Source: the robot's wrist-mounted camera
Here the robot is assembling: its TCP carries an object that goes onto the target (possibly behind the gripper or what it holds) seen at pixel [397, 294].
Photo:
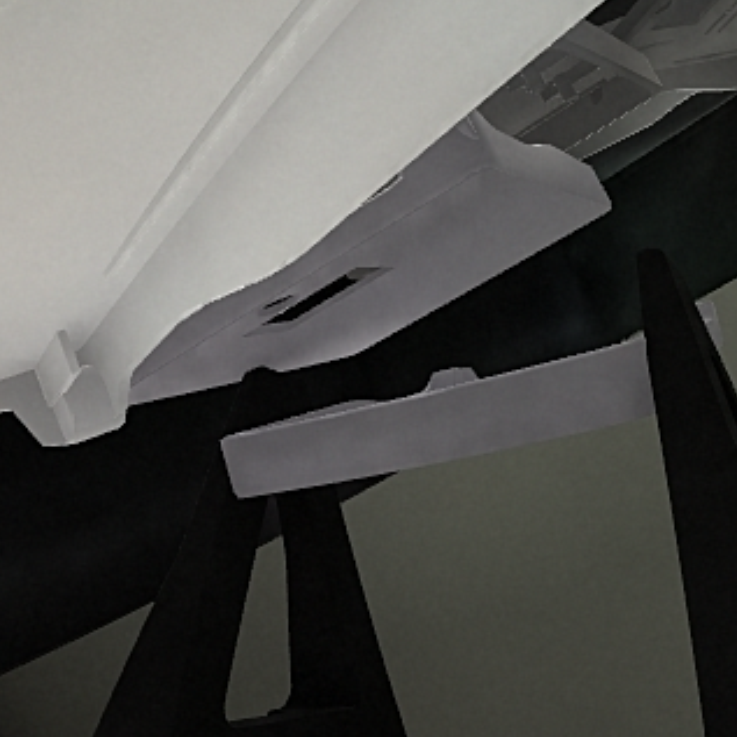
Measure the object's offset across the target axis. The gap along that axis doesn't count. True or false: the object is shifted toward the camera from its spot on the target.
False
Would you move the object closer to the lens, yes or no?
Yes
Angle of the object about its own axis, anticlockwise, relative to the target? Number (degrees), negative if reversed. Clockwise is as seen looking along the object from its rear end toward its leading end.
3.3
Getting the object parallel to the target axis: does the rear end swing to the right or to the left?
right
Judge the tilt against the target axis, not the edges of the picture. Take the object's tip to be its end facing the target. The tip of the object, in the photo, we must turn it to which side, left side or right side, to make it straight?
left
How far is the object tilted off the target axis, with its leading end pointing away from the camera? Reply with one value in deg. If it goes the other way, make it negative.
-3.5
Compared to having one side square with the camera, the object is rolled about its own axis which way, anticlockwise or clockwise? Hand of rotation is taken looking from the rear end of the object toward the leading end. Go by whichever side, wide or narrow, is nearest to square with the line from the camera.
anticlockwise
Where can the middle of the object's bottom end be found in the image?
[506, 359]
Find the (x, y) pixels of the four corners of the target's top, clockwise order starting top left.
[81, 417], [493, 163], [617, 206], [352, 356]
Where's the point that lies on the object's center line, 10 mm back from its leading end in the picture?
[520, 413]
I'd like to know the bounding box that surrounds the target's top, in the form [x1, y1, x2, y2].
[81, 163, 617, 417]
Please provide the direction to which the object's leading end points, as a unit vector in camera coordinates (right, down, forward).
[-0.26, -0.96, 0.12]
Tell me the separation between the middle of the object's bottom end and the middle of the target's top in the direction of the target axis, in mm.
17 mm
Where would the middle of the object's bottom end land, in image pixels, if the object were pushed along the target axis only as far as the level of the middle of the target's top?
[461, 274]
